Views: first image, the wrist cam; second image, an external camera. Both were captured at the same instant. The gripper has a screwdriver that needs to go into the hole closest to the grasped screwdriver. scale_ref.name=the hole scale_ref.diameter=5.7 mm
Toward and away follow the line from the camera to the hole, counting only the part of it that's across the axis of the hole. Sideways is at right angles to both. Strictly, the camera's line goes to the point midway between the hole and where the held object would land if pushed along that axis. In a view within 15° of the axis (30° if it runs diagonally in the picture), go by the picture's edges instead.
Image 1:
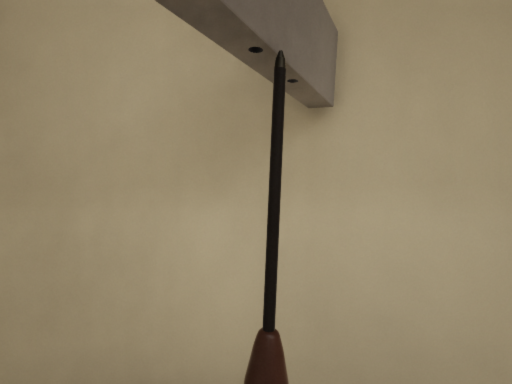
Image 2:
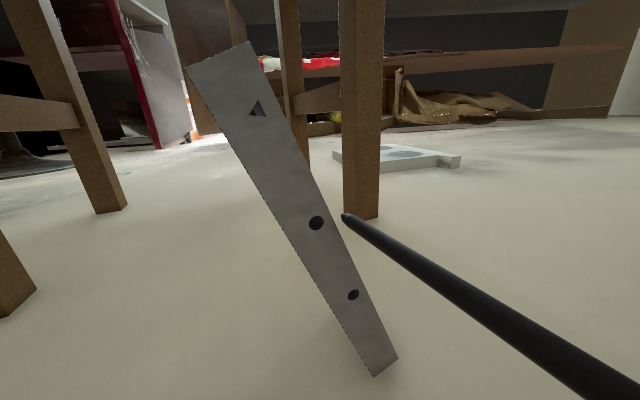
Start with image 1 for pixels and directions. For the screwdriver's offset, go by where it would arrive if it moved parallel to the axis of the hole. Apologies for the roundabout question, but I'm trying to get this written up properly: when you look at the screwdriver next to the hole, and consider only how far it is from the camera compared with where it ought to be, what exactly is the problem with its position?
It's too close to the camera
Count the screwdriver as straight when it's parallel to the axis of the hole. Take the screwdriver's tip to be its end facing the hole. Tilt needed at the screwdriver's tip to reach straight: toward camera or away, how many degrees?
Toward, 5°
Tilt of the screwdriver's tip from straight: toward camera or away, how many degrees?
Away, 5°
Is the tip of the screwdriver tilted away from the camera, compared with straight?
Yes
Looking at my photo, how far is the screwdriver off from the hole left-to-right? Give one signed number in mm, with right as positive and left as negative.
+9.6 mm
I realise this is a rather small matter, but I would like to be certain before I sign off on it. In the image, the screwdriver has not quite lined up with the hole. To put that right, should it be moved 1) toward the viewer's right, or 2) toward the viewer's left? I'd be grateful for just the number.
2
